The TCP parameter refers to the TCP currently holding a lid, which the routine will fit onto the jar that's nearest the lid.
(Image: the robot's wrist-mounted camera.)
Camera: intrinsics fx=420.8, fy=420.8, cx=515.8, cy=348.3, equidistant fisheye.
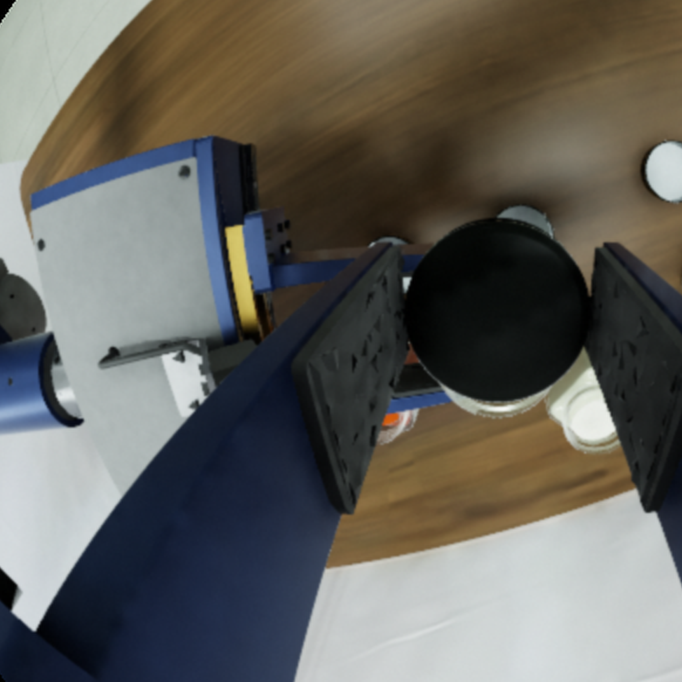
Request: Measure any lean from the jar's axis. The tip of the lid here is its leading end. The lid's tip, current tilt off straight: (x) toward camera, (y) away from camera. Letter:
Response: y
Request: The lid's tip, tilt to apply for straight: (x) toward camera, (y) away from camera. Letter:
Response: x
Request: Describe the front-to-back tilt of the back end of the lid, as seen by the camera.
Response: Leaning toward the camera
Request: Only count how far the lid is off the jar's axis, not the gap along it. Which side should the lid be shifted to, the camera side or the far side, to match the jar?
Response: The far side, 23.7 mm.
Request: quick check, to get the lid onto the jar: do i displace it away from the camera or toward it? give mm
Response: away from the camera, 23.7 mm
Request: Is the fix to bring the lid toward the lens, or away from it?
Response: Away from the lens, 23.7 mm.
